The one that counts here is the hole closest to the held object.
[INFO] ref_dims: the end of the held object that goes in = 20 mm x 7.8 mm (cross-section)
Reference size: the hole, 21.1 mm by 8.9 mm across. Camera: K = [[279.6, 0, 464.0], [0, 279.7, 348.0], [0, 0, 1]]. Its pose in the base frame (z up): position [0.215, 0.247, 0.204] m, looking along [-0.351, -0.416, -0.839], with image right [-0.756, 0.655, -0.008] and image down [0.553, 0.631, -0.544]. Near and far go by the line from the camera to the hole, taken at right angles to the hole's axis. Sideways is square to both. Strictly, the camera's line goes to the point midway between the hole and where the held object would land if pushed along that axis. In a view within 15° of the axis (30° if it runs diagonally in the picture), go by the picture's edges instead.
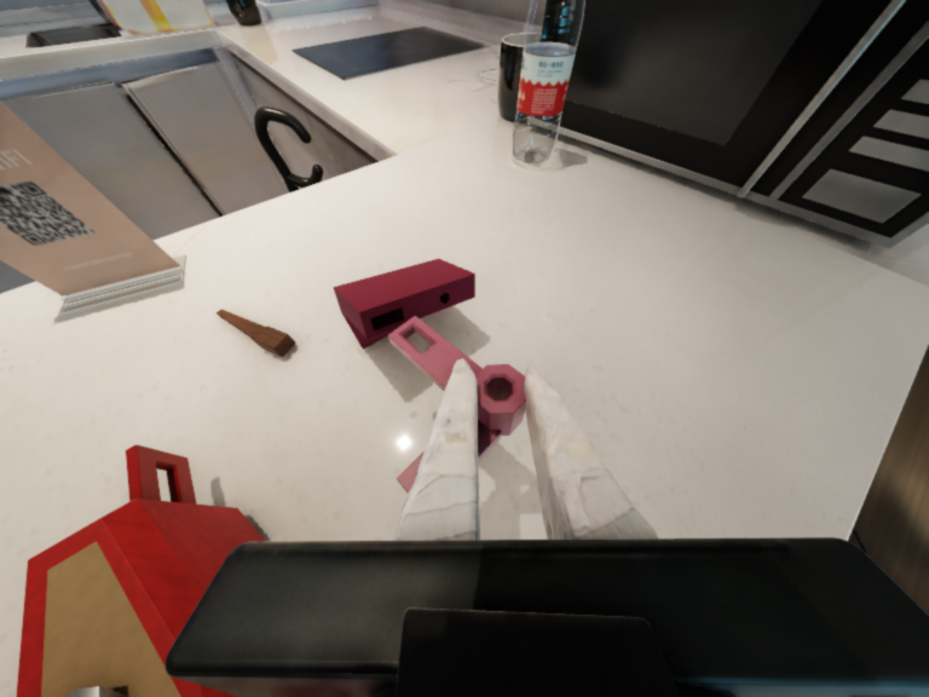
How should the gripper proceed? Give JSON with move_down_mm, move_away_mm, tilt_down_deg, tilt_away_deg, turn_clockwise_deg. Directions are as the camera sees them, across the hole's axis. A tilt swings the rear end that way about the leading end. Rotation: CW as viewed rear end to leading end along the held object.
{"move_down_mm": 0.9, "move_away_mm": 0.4, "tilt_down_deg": 0, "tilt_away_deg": -14, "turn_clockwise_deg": 14}
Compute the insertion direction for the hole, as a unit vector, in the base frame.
[0.00, -0.96, -0.30]
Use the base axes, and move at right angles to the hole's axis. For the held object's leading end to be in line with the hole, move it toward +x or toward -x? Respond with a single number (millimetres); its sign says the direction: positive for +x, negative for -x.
0.7
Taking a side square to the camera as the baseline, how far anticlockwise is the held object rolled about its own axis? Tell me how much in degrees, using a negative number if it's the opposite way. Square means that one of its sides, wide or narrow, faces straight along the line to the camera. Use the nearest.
-19
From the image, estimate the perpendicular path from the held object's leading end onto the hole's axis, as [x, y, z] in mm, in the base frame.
[0.7, 0.2, -0.7]
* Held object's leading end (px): [403, 329]
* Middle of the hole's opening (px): [388, 319]
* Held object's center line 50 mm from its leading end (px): [464, 381]
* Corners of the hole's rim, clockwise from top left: [370, 318], [402, 307], [404, 319], [373, 331]
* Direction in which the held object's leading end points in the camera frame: [-0.71, -0.55, 0.45]
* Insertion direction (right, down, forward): [-0.62, -0.44, 0.65]
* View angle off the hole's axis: 34°
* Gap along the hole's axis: 18.4 mm
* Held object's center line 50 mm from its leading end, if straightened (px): [455, 372]
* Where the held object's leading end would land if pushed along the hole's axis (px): [388, 317]
